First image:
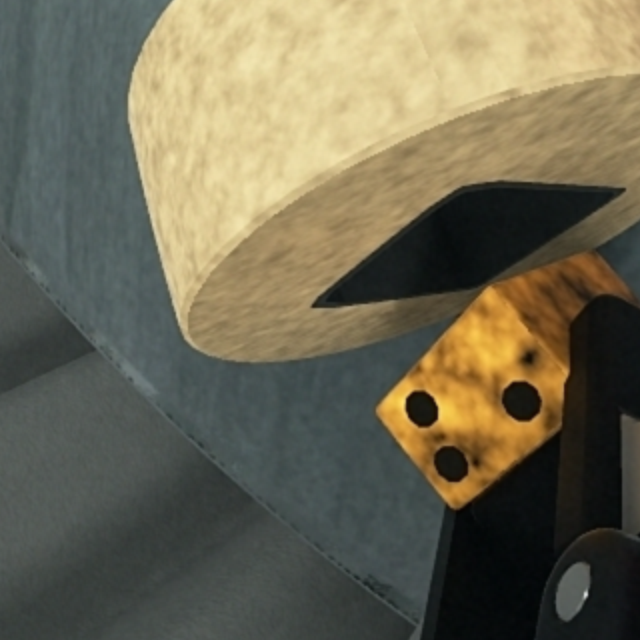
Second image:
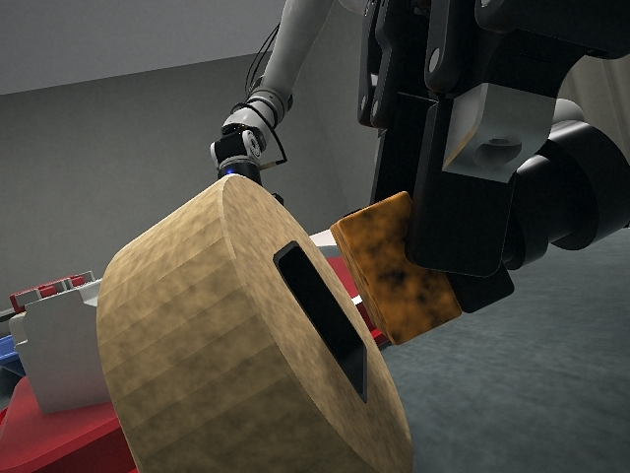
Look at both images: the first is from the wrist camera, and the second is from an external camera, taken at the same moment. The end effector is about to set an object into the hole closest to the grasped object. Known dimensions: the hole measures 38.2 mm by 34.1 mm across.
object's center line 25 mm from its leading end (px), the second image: (440, 241)
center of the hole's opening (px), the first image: (472, 247)
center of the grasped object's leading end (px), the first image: (489, 323)
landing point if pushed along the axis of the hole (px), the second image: (320, 303)
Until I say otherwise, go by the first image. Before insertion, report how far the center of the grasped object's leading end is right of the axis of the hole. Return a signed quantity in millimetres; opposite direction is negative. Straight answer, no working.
-2.3
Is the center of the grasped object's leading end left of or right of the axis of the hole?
left
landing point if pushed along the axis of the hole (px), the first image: (457, 250)
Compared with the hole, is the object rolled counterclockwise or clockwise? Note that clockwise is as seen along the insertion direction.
clockwise
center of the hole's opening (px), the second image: (325, 309)
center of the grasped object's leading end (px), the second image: (357, 280)
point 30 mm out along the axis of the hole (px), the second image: (420, 252)
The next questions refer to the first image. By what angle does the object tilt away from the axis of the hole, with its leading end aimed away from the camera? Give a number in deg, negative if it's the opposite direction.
1
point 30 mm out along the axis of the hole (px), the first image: (553, 429)
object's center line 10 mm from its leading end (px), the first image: (532, 376)
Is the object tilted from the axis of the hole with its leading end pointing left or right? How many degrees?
16° left
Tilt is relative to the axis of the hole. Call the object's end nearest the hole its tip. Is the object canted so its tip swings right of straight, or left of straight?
Left
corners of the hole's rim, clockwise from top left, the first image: (314, 306), (465, 186), (618, 193), (476, 285)
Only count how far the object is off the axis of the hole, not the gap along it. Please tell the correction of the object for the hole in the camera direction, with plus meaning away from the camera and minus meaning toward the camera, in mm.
+1.5 mm
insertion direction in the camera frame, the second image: [-0.83, 0.53, 0.17]
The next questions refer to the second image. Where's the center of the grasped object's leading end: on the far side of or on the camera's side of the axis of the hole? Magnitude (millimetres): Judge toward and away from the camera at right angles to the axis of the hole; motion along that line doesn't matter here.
1.4 mm to the camera's side
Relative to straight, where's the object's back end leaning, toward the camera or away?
It's leaning away from the camera.
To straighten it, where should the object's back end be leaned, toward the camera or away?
It should be leaned toward the camera.
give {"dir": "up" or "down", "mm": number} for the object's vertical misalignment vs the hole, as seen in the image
{"dir": "up", "mm": 2.3}
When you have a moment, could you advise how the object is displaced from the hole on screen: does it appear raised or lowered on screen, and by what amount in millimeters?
Raised, 2.3 mm
